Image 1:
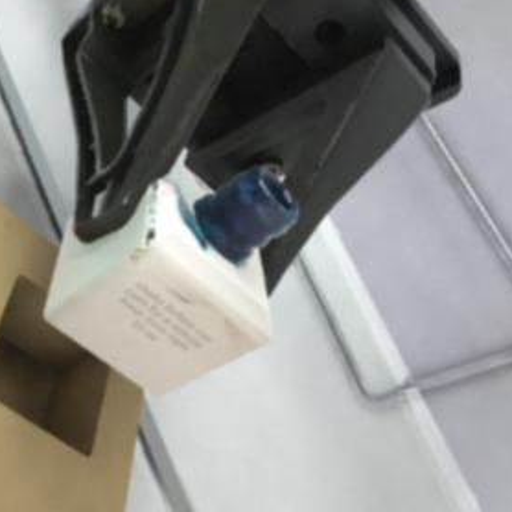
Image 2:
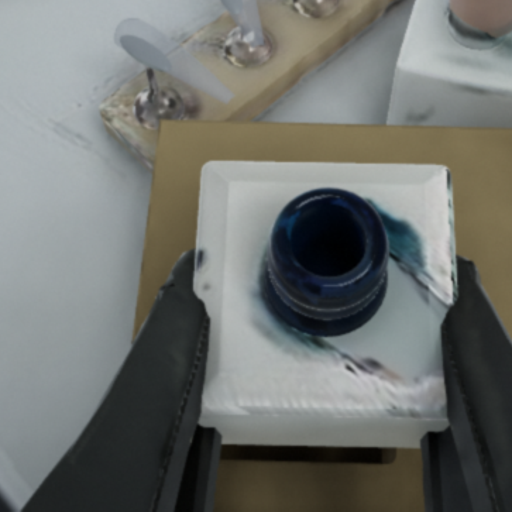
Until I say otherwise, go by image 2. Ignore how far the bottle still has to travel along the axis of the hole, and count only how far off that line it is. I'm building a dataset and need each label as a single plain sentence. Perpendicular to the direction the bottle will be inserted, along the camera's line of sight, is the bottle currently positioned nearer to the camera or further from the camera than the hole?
It is positioned nearer to the camera.
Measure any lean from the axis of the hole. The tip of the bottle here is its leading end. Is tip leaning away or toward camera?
away
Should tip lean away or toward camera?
toward
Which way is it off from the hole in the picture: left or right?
Right
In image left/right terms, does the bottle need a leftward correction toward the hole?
Yes
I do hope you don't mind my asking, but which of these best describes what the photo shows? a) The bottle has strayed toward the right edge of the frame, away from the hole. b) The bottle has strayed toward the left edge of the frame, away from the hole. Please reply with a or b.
a
